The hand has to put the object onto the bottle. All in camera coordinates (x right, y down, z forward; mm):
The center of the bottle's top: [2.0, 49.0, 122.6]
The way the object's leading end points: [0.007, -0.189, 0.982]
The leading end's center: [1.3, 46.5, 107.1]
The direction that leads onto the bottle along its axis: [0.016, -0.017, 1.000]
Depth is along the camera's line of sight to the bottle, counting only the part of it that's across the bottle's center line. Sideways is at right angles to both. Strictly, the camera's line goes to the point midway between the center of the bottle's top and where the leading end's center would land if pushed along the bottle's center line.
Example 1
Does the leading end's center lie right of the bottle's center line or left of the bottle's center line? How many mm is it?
Left, 0.5 mm

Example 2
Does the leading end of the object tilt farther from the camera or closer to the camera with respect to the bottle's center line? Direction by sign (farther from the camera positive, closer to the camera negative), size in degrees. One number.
-10

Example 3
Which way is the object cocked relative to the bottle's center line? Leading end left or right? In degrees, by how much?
Left, 1°

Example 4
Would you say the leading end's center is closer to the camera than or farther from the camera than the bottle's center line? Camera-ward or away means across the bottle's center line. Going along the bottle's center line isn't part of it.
Closer
